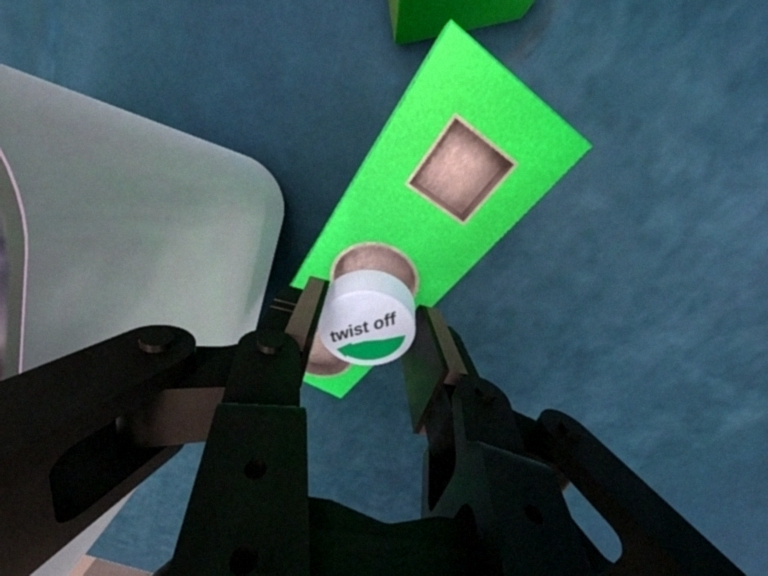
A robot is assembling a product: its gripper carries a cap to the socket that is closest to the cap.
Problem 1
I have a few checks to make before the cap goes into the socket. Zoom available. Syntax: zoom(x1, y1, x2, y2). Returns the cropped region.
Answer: zoom(300, 170, 510, 380)
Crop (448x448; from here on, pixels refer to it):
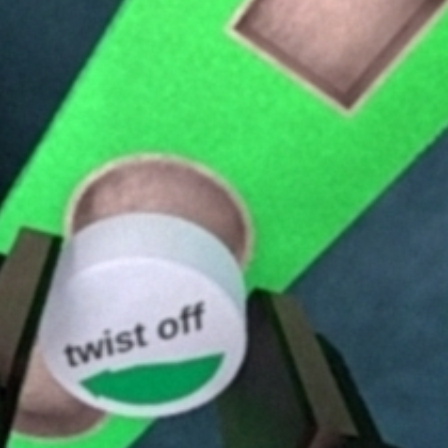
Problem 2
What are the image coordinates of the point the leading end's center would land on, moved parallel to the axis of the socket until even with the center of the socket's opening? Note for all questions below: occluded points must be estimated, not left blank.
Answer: (160, 223)
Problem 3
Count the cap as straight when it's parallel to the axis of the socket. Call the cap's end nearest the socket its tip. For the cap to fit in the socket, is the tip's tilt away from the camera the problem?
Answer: Yes
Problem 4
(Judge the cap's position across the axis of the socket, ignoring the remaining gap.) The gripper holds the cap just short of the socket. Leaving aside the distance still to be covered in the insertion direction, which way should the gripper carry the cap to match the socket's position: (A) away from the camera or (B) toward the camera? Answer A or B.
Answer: A
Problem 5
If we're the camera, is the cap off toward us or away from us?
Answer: toward us
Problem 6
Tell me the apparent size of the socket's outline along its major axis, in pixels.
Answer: 175 px
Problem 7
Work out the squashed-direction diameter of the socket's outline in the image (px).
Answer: 143 px
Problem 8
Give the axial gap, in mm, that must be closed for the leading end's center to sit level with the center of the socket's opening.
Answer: 22.6 mm
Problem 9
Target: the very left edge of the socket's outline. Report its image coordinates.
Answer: (71, 221)
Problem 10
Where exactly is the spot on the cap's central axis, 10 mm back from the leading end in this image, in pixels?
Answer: (143, 336)
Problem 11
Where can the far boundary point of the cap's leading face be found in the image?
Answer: (132, 368)
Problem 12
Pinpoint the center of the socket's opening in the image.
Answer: (158, 238)
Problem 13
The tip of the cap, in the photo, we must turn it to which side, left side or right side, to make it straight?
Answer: right
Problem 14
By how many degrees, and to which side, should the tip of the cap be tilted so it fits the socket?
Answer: 4° to the right
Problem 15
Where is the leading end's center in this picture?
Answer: (146, 297)
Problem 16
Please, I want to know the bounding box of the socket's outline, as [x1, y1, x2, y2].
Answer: [71, 160, 245, 305]
